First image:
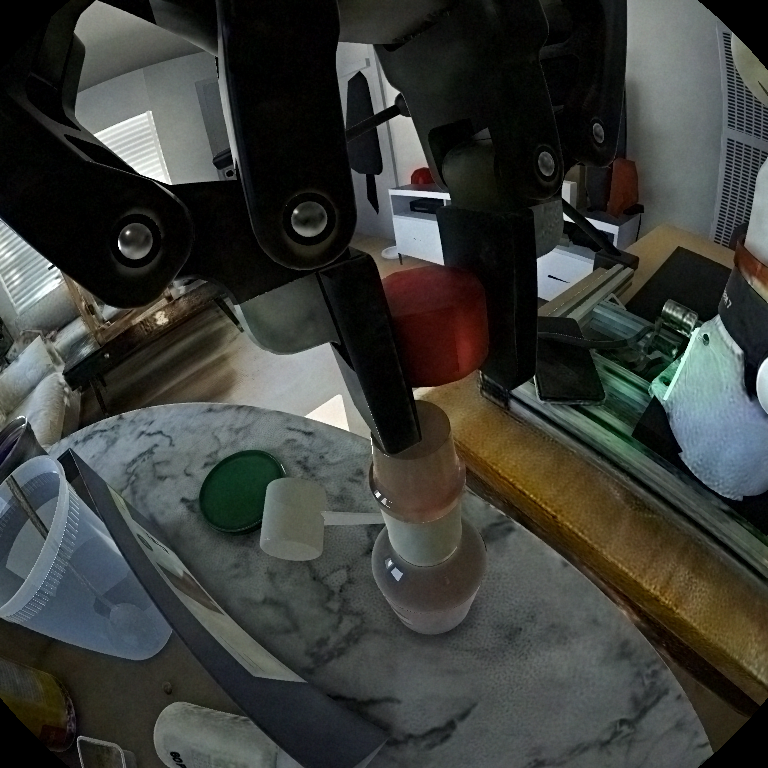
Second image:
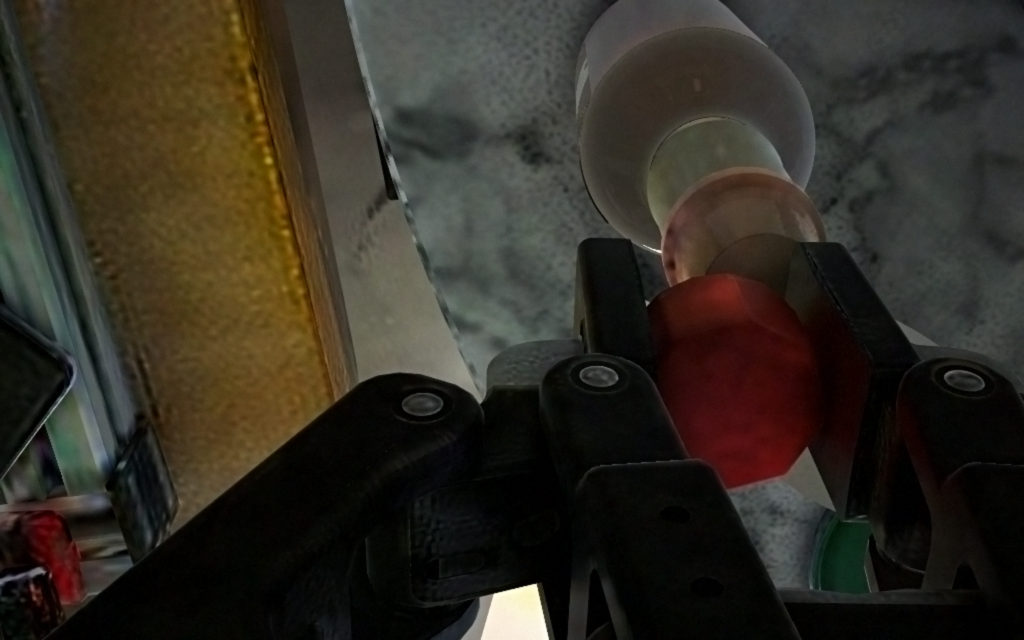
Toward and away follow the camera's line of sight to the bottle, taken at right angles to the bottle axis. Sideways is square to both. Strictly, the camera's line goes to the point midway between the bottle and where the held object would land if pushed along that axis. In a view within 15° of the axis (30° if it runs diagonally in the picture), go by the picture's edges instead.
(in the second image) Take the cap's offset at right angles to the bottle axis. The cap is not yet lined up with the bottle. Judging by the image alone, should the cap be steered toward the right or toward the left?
Toward the right

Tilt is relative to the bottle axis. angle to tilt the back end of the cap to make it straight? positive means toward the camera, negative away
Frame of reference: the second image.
+6°

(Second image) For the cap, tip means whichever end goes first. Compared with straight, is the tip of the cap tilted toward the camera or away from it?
The tip is tilted 6° toward the camera.

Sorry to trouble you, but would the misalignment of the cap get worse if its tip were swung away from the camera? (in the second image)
No
